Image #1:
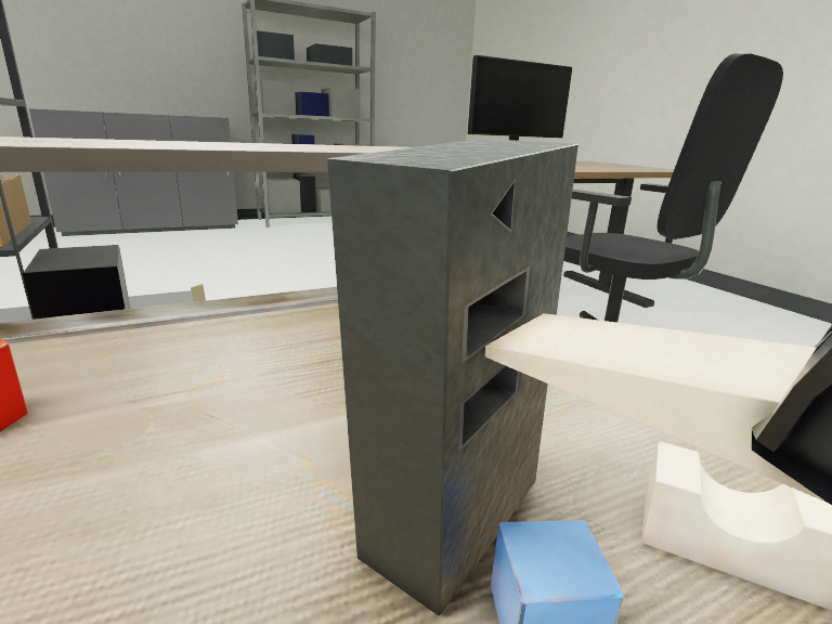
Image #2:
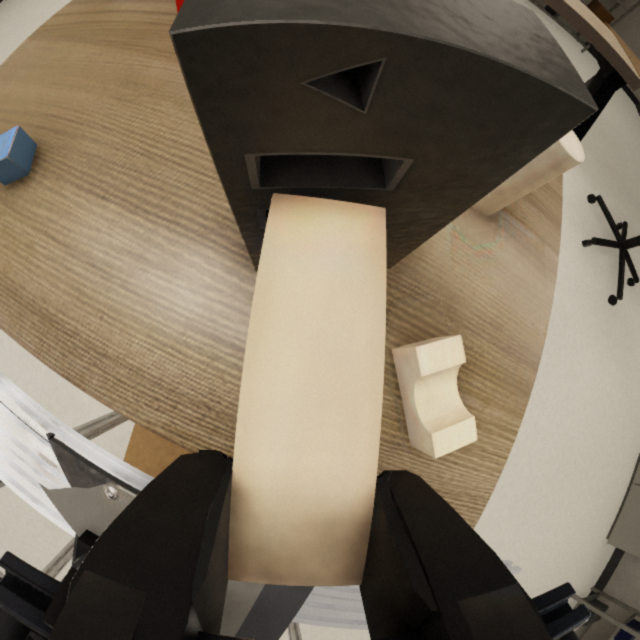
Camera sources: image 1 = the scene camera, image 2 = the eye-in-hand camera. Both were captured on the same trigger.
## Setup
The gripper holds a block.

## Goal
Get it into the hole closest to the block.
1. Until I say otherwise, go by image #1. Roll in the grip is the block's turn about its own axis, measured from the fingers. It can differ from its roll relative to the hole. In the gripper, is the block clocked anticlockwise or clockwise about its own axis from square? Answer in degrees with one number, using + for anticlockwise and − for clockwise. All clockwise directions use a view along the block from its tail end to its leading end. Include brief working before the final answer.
Across its leading end, its midline runs from (514, 327) to (514, 339)
Square in the fingers, that would run from (514, 327) to (514, 339)
So it's rolled about 0°
Final answer: 0
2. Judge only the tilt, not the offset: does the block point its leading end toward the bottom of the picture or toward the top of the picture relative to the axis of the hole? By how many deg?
down, 2°
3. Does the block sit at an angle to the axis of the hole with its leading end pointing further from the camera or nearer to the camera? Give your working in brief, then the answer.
If it were straight, the block would be seen about 69° from end-on
It's seen about 58° from end-on
Its tail end leans 69 - 58 = 11° nearer to the camera, so its leading end points further from the camera
Final answer: further
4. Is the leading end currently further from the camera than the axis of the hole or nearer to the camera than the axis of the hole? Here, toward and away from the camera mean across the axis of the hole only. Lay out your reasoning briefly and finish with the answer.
Image #1: leading end at (514, 333), hole at (498, 311)
Image #2: leading end at (329, 200), hole at (328, 171)
Let g be the gap along the axis, d the offset away from image #1's camera, and s the offset downward in image #1
s ≈ 4.9 mm
In image #1 it looks 6.0 mm out along the axis: 0.91 g + 0.4 d - 0.01 s = 6.0
In image #2 it looks -0.2 mm across the axis (right is positive): 0.8 d - 0.59 s = -0.2
Solving: g = 5.2 mm, d = 3.4 mm
Final answer: further
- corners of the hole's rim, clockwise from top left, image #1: (468, 306), (526, 270), (522, 314), (466, 357)
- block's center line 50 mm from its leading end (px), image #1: (710, 383)
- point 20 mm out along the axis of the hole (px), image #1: (566, 329)
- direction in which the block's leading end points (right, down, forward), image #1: [-0.69, -0.18, 0.70]
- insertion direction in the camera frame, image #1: [-0.80, -0.24, 0.55]
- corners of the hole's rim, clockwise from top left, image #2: (254, 155), (404, 160), (386, 188), (259, 187)
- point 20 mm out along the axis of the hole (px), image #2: (333, 248)
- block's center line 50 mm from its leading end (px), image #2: (309, 406)
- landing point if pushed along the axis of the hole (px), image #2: (328, 183)
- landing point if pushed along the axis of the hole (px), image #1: (498, 328)
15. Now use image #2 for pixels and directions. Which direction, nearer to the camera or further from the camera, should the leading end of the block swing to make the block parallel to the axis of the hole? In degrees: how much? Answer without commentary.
nearer, 8°
